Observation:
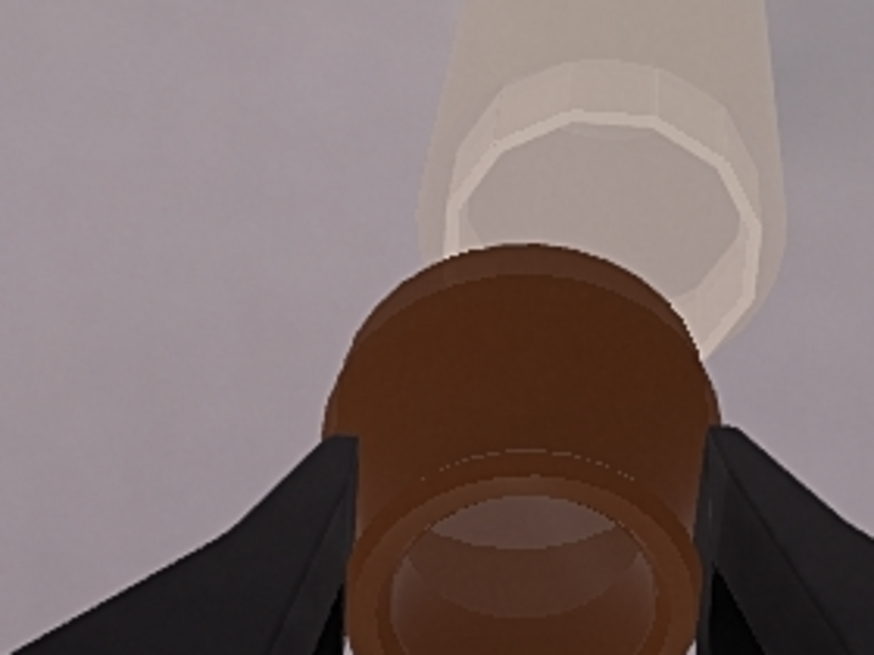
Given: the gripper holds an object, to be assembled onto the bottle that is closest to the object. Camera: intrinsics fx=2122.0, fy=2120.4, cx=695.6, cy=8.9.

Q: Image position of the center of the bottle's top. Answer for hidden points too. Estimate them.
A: [600, 253]
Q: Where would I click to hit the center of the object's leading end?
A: [523, 401]
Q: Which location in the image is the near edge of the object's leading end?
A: [536, 243]
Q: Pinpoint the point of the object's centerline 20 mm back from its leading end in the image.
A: [523, 520]
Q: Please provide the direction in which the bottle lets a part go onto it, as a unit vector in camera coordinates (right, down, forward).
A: [-0.01, -0.40, 0.92]
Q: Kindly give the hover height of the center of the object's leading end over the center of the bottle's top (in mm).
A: 11
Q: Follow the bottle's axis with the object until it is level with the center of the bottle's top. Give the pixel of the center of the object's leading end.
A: [529, 347]
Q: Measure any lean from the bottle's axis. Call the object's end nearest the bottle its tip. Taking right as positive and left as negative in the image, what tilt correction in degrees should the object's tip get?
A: 4°
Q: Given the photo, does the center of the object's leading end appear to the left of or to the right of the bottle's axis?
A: Left
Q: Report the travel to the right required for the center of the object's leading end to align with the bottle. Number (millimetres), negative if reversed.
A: 7
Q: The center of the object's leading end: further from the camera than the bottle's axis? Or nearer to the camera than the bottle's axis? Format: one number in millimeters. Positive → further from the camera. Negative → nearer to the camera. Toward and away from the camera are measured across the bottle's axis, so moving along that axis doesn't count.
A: 13
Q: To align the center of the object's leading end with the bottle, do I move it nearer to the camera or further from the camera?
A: Nearer
